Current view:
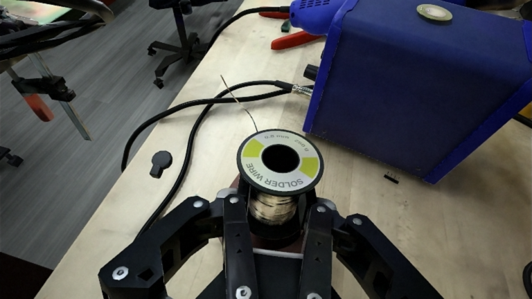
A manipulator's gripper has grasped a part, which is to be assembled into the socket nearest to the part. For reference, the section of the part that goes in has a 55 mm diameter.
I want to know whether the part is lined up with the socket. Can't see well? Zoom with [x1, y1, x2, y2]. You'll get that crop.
[170, 50, 390, 270]
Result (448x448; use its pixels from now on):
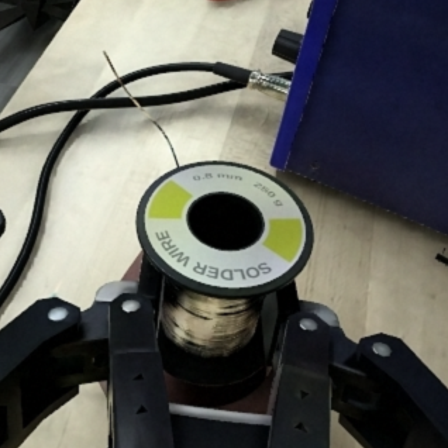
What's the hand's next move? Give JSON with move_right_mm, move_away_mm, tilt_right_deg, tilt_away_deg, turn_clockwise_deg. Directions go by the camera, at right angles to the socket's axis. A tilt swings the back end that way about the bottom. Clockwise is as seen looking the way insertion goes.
{"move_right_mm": 0.0, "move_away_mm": -3.5, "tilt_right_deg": 0, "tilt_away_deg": -8, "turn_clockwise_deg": 0}
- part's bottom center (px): (207, 317)
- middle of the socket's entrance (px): (205, 330)
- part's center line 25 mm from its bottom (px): (215, 277)
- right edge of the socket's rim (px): (279, 345)
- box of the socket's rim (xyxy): [131, 265, 278, 407]
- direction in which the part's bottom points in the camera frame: [-0.09, 0.69, 0.72]
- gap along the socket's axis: 4.8 mm
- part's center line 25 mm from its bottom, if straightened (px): (213, 285)
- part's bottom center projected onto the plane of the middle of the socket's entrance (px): (206, 322)
